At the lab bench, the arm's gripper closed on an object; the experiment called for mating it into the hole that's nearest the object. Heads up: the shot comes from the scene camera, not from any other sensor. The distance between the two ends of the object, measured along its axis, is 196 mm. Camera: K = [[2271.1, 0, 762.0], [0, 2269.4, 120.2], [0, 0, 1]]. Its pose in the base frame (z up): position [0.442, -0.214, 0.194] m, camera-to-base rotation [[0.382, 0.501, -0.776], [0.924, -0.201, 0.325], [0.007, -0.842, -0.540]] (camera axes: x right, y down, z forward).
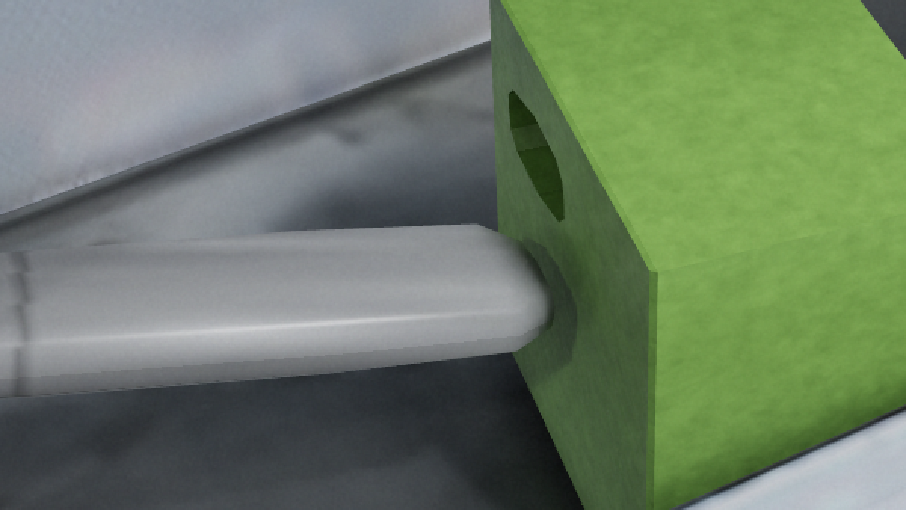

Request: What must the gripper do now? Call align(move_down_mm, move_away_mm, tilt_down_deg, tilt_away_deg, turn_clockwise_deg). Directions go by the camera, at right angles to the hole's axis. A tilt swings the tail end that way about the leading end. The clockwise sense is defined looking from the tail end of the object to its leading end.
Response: align(-14.7, 1.6, 9, 8, 0)
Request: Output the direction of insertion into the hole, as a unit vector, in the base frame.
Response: [0.00, 1.00, 0.00]
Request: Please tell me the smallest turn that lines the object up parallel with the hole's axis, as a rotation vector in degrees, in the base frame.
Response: [11, 0, -1]
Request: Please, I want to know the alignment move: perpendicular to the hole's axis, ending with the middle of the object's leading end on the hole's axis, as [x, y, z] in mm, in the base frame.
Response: [-9.9, 0.0, 10.9]
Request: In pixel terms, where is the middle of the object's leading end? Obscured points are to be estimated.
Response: [541, 283]
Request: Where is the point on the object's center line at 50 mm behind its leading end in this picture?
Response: [95, 316]
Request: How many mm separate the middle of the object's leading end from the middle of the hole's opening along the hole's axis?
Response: 3.0 mm
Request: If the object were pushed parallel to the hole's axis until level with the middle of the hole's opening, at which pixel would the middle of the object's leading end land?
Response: [566, 277]
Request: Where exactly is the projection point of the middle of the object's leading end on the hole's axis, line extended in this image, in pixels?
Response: [511, 160]
